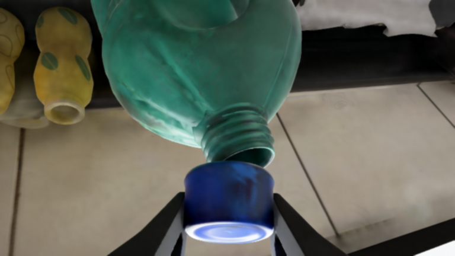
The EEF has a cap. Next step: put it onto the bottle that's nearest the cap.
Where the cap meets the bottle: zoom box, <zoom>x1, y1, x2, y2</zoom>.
<zoom>110, 46, 320, 256</zoom>
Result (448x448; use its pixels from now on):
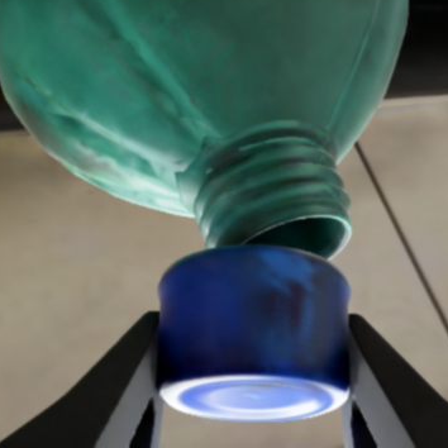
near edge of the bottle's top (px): (279, 221)
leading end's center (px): (254, 287)
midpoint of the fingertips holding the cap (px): (252, 338)
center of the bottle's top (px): (288, 252)
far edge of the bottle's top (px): (295, 277)
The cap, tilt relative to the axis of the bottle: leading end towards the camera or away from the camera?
away
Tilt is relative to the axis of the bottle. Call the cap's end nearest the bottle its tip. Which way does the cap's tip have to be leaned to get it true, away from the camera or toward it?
Toward
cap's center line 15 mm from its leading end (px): (253, 369)
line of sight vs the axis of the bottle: 66 degrees
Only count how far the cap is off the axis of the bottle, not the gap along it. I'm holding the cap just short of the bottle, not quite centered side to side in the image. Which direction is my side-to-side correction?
Rightward.
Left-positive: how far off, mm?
8.3 mm
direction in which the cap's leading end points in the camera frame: [0.02, -0.83, 0.56]
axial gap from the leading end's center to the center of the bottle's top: 6.8 mm
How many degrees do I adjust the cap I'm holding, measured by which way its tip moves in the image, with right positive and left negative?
-17°
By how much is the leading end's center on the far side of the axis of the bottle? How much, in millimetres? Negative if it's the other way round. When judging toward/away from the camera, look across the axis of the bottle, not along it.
-5.5
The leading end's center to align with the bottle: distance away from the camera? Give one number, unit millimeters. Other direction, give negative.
+5.5
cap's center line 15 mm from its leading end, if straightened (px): (279, 365)
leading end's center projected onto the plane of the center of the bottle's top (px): (243, 255)
